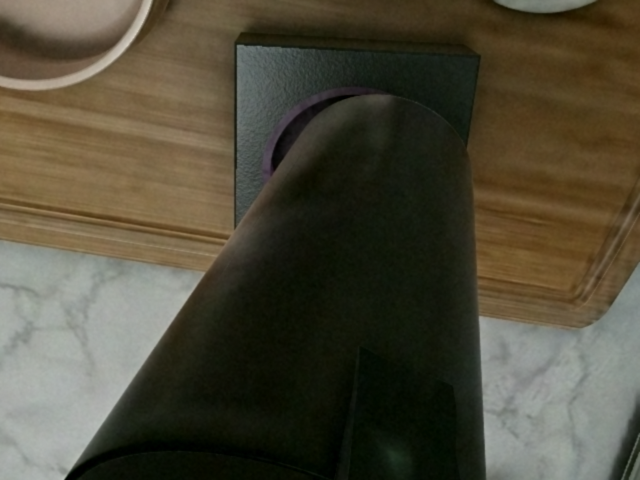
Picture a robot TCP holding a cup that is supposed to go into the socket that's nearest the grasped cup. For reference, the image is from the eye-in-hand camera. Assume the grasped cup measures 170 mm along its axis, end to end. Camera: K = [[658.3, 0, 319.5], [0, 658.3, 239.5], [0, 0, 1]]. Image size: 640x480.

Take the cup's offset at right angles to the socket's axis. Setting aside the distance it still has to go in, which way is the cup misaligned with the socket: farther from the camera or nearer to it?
Nearer

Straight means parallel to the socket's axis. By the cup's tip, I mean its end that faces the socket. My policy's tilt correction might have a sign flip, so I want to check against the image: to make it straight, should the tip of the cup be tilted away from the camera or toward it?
The tip should be tilted away from the camera.

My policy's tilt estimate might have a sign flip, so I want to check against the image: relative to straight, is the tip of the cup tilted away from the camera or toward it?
The tip is tilted toward the camera.

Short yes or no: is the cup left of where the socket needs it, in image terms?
No

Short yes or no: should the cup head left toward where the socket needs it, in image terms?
Yes

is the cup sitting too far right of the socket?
yes

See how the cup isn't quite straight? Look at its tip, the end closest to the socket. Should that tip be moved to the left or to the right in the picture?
Left

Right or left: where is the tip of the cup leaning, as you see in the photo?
right
